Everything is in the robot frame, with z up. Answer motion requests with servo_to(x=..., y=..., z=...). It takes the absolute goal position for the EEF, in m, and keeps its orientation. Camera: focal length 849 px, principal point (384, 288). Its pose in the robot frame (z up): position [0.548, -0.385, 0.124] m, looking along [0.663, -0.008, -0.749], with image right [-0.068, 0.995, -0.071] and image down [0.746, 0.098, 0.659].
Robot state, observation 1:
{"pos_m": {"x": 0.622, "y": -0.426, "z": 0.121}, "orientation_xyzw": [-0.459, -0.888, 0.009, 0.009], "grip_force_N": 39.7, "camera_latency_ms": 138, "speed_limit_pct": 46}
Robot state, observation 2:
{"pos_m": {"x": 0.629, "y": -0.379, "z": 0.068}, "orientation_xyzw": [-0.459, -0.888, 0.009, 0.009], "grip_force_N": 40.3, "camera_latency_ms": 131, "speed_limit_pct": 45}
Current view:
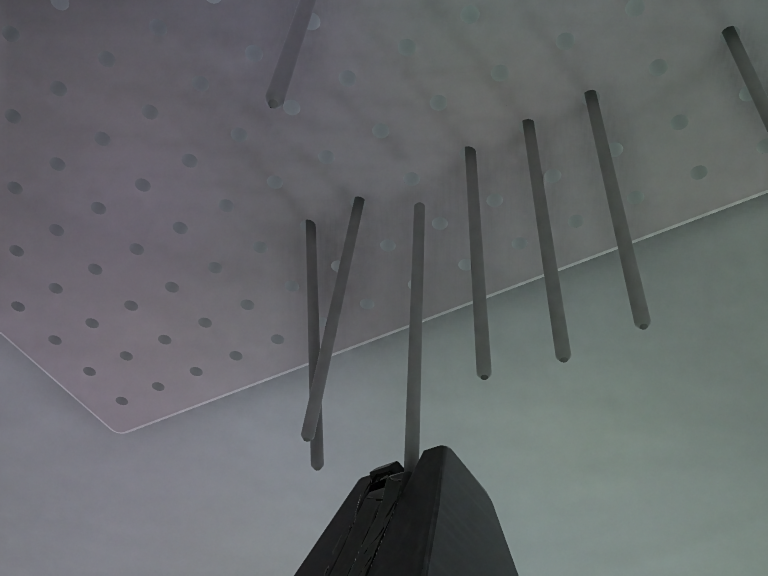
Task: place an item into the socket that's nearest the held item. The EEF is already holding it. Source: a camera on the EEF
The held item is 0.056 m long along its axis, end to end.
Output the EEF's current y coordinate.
-0.379
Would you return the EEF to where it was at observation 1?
servo_to(x=0.622, y=-0.426, z=0.121)
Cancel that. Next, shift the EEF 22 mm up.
servo_to(x=0.629, y=-0.379, z=0.090)
